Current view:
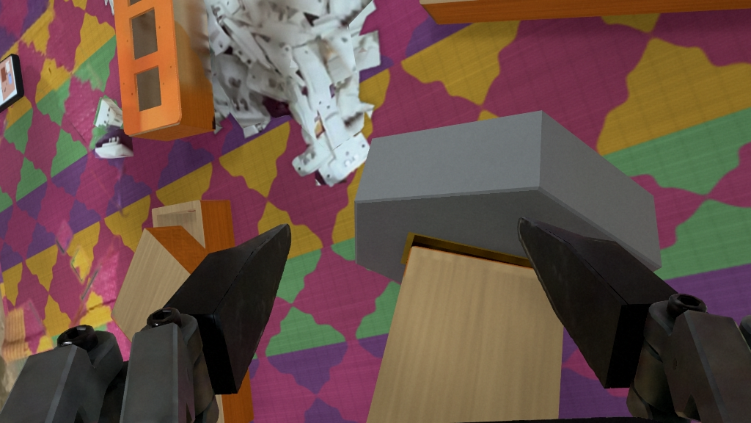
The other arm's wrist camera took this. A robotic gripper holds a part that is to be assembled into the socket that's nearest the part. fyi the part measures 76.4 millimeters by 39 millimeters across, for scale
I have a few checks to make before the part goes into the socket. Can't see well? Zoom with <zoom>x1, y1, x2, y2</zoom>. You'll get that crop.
<zoom>320, 140, 600, 420</zoom>
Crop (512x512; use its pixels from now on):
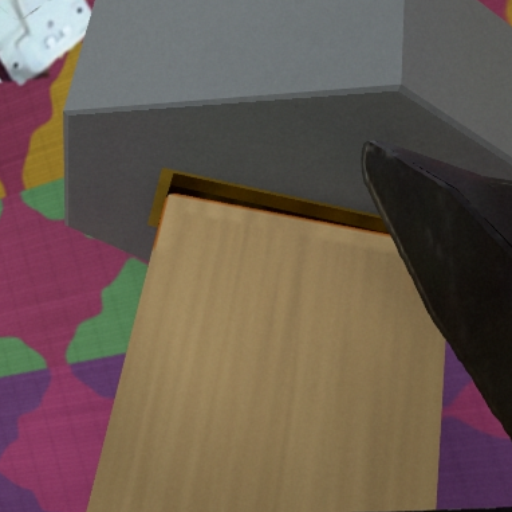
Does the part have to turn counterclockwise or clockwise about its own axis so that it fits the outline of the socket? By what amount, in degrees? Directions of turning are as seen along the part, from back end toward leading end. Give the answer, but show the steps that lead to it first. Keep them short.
Across its leading end, its midline runs from [172, 218] to [431, 270]
Matched to the socket, that would run from [172, 209] to [423, 277]
So it's rolled about 10° counterclockwise
Final answer: Clockwise, 10°
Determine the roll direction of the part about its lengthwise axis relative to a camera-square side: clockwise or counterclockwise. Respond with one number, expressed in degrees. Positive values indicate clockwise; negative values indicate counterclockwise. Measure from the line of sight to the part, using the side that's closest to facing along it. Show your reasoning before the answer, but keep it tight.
Across its leading end, its midline runs from [172, 218] to [431, 270]
Square to the camera, that would run from [172, 219] to [432, 268]
So it's rolled about 2° clockwise
Final answer: 2
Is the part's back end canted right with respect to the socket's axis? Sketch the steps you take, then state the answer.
Leading end at [296, 243]
50 mm back along its center line: [268, 416]
If it were straight, that would be at [278, 418]
The difference has a component of 9.6 px left
At about 3.91 px/mm, that's 9.6 / 3.91 = 2.5 mm
Its back end leans asin(2.5 / 50) = 3° that way, so its leading end points right
Final answer: No
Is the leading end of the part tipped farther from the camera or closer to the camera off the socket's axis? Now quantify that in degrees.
0°
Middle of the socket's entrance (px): [293, 229]
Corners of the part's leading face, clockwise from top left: [168, 191], [449, 245], [416, 291], [175, 241]
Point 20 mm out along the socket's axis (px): [286, 294]
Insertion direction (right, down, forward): [0.22, -0.86, 0.47]
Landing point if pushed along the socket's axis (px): [297, 231]
